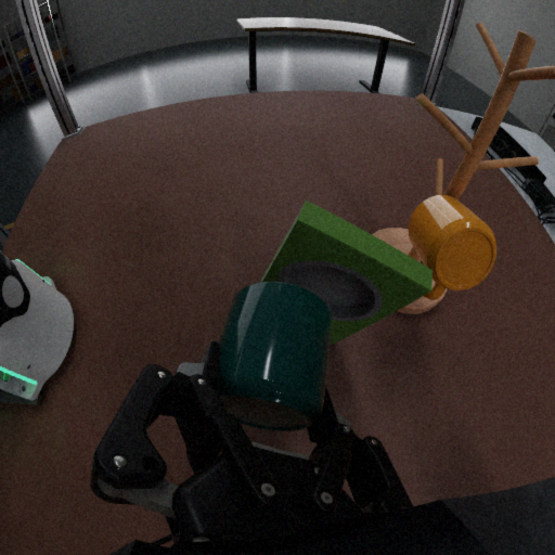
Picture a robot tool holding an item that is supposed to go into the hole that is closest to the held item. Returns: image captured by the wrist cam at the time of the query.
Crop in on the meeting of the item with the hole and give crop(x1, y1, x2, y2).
crop(110, 170, 420, 480)
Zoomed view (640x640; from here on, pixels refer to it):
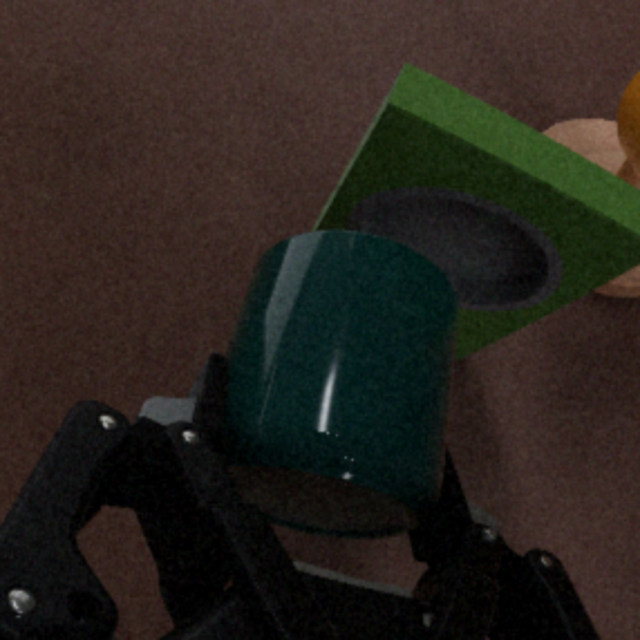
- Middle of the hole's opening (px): (452, 257)
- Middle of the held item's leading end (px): (353, 303)
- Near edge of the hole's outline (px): (475, 205)
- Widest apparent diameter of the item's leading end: 210 px
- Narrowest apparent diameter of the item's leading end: 127 px
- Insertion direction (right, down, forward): [0.33, -0.80, 0.50]
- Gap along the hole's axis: 37 mm
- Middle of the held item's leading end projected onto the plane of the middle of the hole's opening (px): (385, 216)

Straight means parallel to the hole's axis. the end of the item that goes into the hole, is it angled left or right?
left

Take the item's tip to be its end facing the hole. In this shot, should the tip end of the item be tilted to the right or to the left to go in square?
It should be tilted to the right.

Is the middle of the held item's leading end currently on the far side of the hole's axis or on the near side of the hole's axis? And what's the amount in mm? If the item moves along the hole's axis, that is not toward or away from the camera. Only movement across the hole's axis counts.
Near side, 14 mm

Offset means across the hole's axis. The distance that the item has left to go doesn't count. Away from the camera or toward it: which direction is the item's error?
Toward the camera.

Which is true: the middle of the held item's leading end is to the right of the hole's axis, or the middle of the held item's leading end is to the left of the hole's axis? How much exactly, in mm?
Left, 29 mm

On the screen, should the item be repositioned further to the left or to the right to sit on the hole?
It should be repositioned further to the right.

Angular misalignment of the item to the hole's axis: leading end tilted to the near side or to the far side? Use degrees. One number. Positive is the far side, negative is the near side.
14

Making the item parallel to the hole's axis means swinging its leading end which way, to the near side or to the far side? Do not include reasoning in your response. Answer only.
Near side
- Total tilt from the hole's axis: 16°
